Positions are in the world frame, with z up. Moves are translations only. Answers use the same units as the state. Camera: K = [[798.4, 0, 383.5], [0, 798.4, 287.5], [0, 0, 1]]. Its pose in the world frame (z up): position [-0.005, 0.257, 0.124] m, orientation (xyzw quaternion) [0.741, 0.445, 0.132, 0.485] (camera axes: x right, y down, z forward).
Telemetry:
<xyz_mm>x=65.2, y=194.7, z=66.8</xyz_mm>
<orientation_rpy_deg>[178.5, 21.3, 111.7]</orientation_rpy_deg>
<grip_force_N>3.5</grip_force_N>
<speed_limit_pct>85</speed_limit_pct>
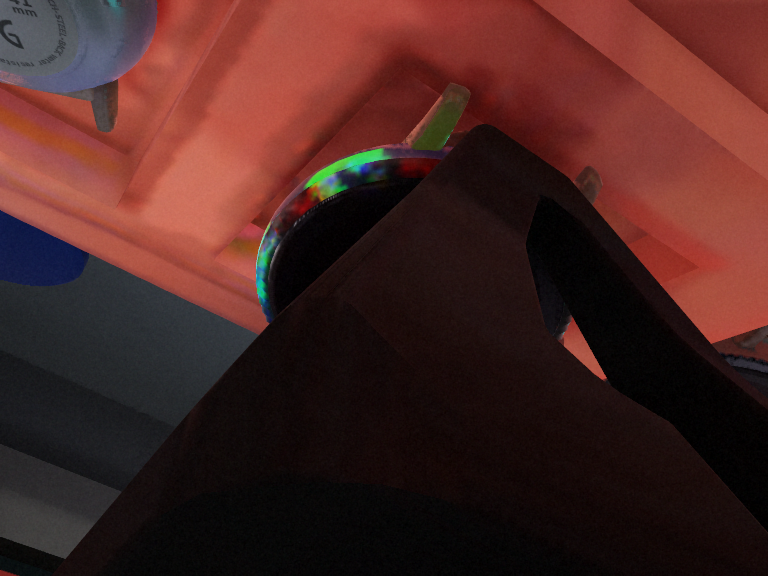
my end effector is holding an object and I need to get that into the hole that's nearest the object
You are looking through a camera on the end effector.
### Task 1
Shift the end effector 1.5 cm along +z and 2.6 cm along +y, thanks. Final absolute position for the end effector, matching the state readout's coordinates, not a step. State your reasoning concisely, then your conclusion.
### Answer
Now at x=65.2, y=194.7, z=66.8
Move by x=0.0, y=26.0, z=15.0
x: 65.2 + 0.0 = 65.2
y: 194.7 + 26.0 = 220.7
z: 66.8 + 15.0 = 81.8
Answer: x=65.2, y=220.7, z=81.8
